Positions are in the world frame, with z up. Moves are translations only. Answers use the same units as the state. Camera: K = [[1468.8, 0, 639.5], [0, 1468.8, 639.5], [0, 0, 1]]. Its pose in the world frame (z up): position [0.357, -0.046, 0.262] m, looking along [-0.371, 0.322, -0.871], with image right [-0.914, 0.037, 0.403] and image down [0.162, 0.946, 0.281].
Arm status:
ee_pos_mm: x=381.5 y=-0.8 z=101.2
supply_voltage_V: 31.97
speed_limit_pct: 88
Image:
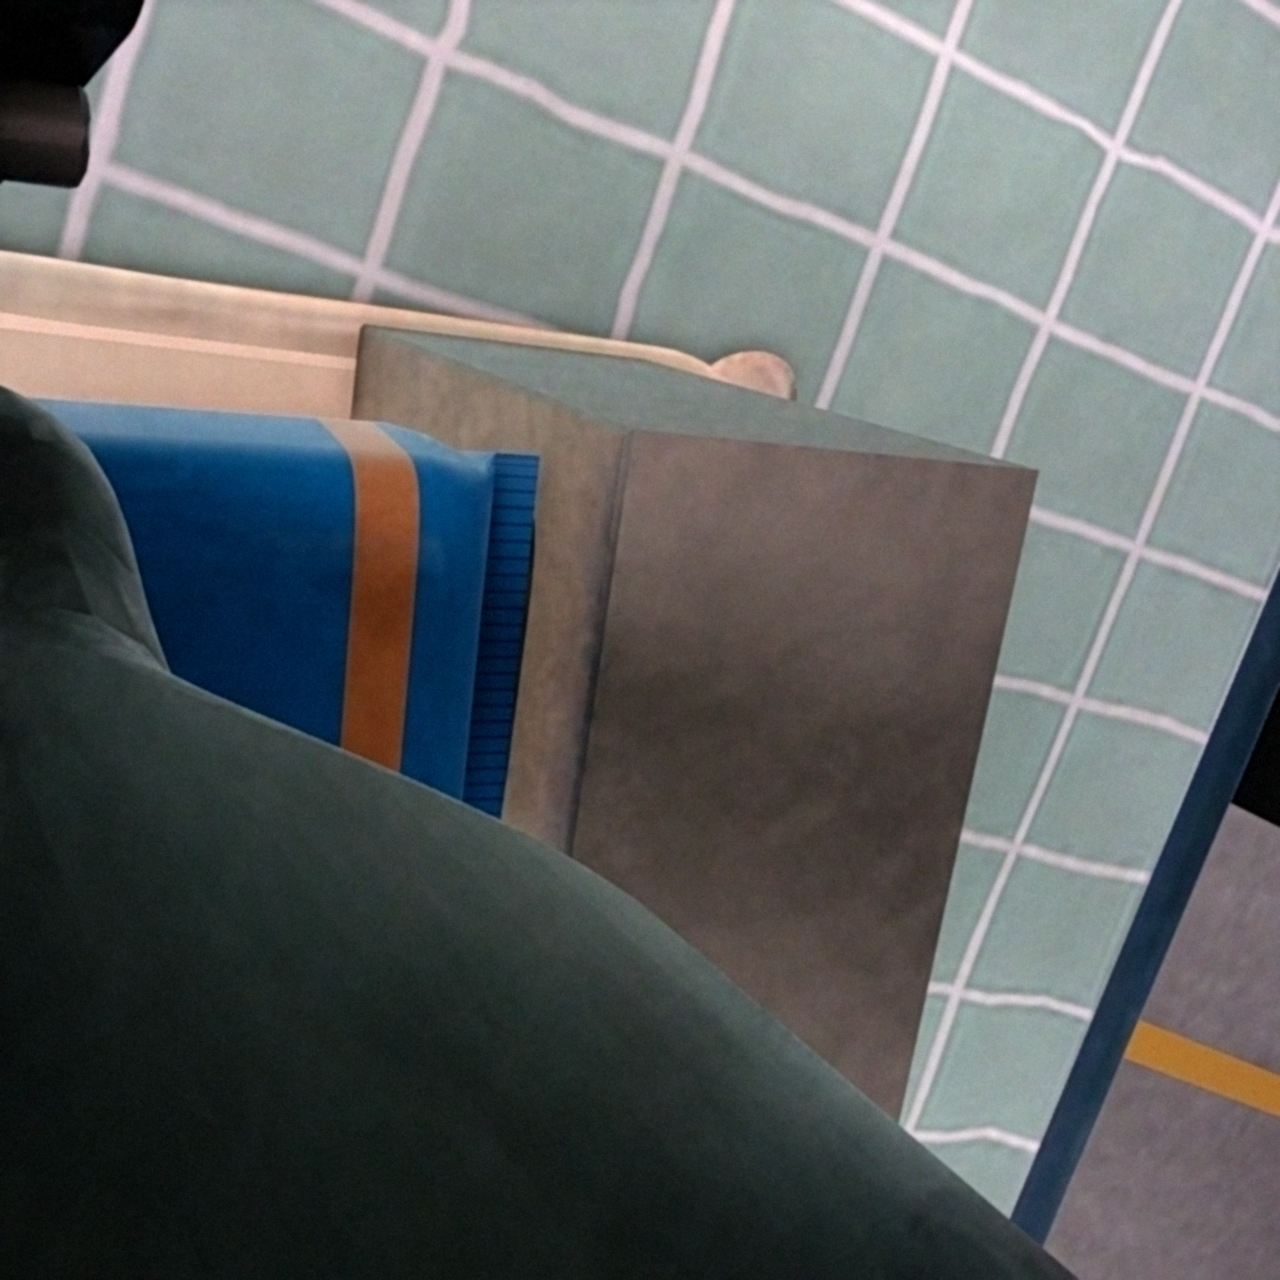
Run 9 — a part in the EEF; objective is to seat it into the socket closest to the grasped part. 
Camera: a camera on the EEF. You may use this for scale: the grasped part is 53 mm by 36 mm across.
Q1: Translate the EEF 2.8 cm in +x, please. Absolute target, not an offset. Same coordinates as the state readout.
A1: x=409.5 y=-0.8 z=101.2
